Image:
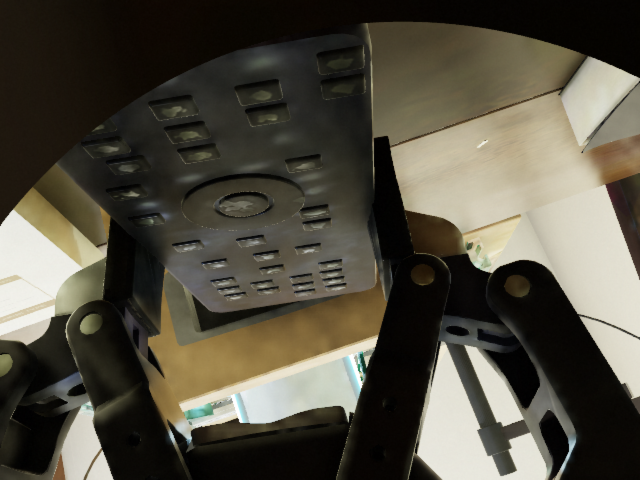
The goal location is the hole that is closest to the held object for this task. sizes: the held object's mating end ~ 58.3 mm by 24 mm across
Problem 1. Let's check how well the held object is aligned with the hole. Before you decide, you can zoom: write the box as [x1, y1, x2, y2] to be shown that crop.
[110, 30, 480, 400]
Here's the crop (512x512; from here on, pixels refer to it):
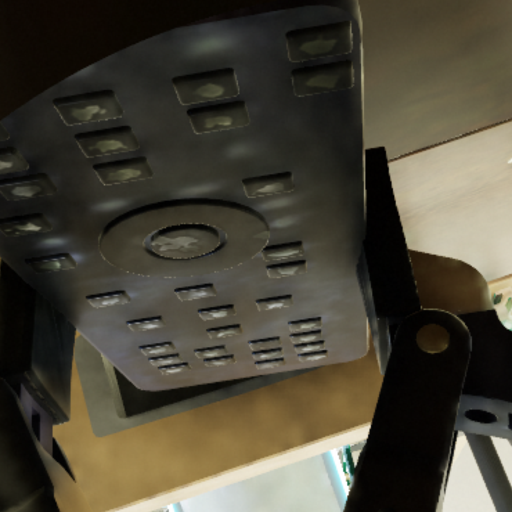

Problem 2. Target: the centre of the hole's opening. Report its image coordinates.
(214, 344)

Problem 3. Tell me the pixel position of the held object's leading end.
(250, 336)

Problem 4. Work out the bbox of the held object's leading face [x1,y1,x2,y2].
[143, 280, 361, 394]

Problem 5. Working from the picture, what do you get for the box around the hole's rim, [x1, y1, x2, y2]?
[96, 269, 334, 422]

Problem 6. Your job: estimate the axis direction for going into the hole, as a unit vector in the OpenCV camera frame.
[0.04, 0.35, 0.94]

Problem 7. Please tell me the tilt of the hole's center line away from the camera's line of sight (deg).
18.4°

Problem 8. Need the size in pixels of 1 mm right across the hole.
3.7

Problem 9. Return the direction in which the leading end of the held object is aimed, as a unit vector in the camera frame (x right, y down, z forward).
[0.09, 0.35, 0.93]

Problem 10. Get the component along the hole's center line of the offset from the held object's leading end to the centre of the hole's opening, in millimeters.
10.0 mm

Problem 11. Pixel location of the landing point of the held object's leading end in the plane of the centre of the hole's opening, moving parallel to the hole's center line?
(253, 347)

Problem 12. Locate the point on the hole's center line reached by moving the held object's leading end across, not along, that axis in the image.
(209, 332)

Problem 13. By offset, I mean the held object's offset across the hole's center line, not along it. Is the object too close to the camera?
Yes.

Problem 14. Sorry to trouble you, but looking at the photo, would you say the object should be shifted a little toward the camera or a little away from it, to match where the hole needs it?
away

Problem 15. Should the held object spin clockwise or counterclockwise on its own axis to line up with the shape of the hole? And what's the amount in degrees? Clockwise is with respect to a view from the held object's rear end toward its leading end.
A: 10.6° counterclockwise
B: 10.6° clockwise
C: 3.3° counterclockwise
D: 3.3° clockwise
A

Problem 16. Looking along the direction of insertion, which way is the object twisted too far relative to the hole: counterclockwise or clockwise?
clockwise

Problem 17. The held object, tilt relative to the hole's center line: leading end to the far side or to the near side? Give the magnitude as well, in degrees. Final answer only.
near side, 1.2°

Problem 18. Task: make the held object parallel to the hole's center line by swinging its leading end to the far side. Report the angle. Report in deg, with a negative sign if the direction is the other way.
+1.2

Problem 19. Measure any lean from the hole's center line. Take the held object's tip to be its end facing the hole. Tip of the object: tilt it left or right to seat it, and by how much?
Left by 2.8°

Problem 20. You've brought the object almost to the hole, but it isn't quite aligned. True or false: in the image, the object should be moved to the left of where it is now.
True

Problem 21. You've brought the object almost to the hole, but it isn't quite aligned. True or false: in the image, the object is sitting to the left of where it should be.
False
